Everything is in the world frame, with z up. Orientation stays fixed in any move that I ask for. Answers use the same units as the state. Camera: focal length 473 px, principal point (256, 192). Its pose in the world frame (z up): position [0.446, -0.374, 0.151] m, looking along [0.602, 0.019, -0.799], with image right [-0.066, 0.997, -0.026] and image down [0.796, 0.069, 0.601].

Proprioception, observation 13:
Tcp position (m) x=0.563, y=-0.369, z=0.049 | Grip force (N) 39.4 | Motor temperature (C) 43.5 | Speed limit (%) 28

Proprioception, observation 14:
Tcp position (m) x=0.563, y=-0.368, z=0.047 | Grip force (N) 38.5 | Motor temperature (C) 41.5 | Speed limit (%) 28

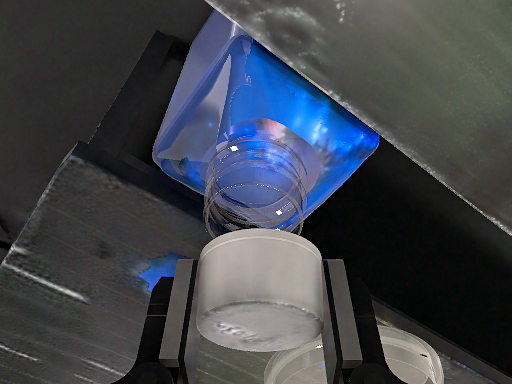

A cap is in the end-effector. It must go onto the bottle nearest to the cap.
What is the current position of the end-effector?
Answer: x=0.563, y=-0.368, z=0.047
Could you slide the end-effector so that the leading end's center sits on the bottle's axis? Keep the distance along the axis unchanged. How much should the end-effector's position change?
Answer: x=-0.010, y=-0.003, z=0.000
